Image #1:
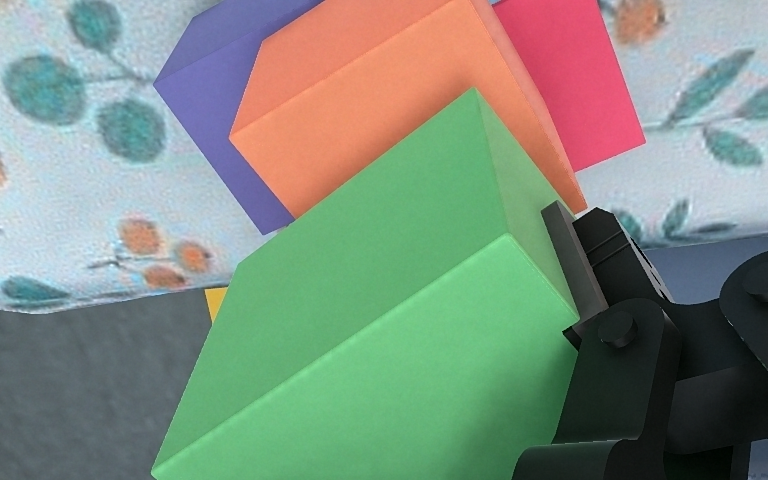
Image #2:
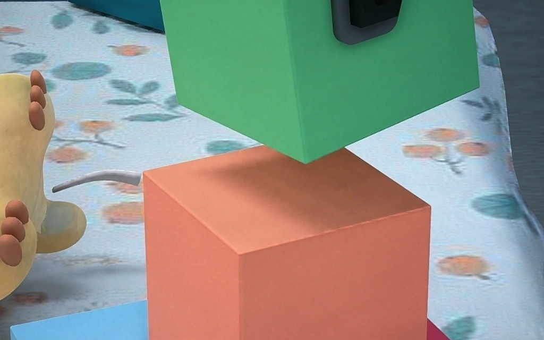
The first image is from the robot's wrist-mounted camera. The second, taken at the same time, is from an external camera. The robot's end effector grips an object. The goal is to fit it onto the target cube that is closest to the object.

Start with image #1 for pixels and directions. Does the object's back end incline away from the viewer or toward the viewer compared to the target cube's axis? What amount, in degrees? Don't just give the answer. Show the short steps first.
Leading end at [440, 284]
50 mm back along its center line: [448, 420]
If it were straight, that would be at [456, 446]
The difference has a component of 24.0 px toward the viewer
At about 3.6 px/mm, that's 24.0 / 3.6 = 6.7 mm
Its back end leans asin(6.7 / 50) = 8° that way, so its leading end points away from the viewer
Answer: Toward, 8 degrees

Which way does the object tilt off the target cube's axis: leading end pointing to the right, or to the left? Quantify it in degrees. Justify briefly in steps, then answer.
Leading end at [440, 284]
50 mm back along its center line: [448, 420]
If it were straight, that would be at [456, 446]
The difference has a component of 6.3 px to the left
At about 5.32 px/mm, that's 6.3 / 5.32 = 1.2 mm
Its back end leans asin(1.2 / 50) = 1° that way, so its leading end points to the right
Answer: Right, 1 degree

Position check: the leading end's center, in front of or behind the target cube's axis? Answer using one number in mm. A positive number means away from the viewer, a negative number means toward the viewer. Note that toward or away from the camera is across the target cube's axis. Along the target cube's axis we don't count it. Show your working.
Image #1: leading end at [440, 284], target cube at [413, 175]
Image #2: leading end at [326, 96], target cube at [283, 187]
Let g be the gap along the axis, d the offset away from image #1's camera, and s the offset to the right in image #1
s ≈ 4.6 mm
In image #1 it looks 26.9 mm out along the axis: 0.5 g + 0.87 d - 0.02 s = 26.9
In image #2 it looks 29.4 mm out along the axis: 0.91 g + 0.02 d + 0.42 s = 29.4
Solving: g = 29.9 mm, d = 13.9 mm
Answer: 13.9

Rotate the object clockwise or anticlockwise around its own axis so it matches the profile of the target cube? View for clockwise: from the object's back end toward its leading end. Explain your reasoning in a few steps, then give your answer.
Across its leading end, its midline runs from [331, 357] to [564, 201]
Matched to the target cube, that would run from [320, 345] to [574, 216]
So it's rolled about 7° anticlockwise
Answer: Clockwise
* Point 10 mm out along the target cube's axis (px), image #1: [414, 194]
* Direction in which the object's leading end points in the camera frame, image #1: [0.04, -0.46, 0.89]
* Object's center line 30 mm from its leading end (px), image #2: [314, 9]
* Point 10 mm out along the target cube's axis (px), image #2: [283, 159]
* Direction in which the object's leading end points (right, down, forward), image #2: [0.13, 0.89, 0.43]
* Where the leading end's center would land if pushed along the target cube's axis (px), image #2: [325, 180]
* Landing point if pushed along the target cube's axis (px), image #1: [434, 217]

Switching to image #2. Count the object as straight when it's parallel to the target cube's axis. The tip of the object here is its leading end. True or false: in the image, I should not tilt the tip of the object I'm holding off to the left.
False

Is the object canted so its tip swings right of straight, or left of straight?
Right

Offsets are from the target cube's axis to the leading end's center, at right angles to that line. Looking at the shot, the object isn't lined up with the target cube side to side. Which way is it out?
Right

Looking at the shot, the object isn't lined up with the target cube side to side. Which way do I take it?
Left
